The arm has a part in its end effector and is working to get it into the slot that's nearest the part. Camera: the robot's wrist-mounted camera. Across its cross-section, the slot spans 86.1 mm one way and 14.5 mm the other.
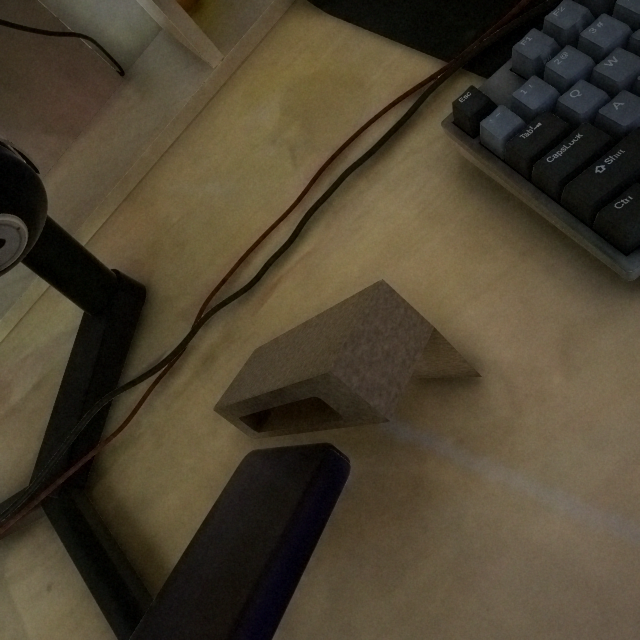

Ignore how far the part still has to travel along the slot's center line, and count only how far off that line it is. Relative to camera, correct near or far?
Near

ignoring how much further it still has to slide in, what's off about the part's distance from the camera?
it's too far

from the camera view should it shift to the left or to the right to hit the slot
to the left

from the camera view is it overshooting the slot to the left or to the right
to the right
